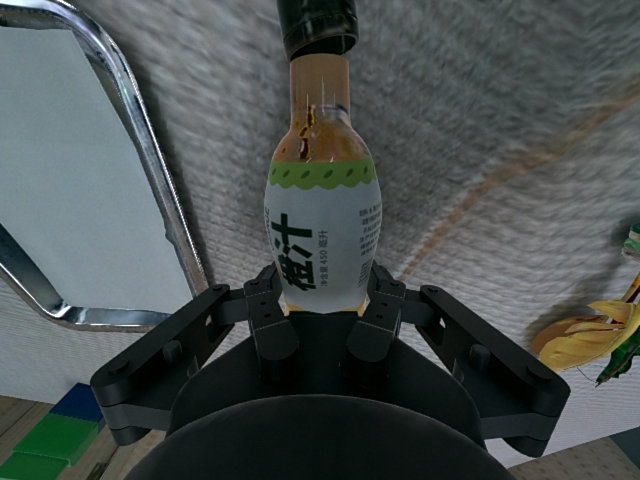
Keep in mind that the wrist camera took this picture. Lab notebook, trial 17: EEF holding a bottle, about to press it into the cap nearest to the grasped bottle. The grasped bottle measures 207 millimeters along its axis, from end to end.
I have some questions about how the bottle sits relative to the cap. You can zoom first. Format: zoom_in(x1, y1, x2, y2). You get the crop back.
zoom_in(140, 0, 460, 320)
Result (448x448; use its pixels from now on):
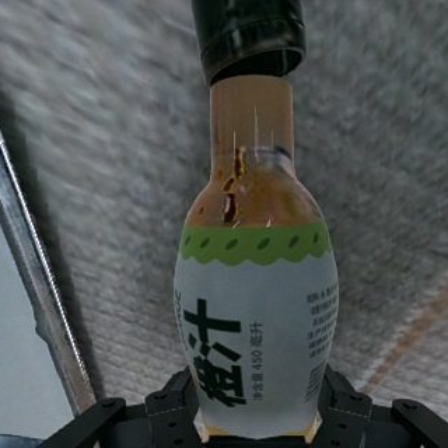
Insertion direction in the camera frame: [-0.21, -0.85, -0.48]
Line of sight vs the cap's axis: 76°
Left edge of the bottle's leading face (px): [210, 93]
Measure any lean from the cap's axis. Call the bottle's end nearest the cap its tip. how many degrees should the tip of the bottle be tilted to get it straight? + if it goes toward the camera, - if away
+2°
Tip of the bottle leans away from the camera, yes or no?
Yes
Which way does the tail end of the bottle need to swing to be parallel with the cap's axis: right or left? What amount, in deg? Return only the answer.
Right, 10°
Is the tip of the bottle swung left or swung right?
It's swung right.
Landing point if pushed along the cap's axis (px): [248, 77]
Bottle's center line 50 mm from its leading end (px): [254, 251]
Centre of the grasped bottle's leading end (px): [250, 90]
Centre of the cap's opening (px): [255, 72]
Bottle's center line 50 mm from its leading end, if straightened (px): [276, 248]
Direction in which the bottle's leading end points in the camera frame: [-0.03, -0.89, -0.46]
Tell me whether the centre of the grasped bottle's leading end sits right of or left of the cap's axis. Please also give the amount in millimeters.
Left, 2.3 mm
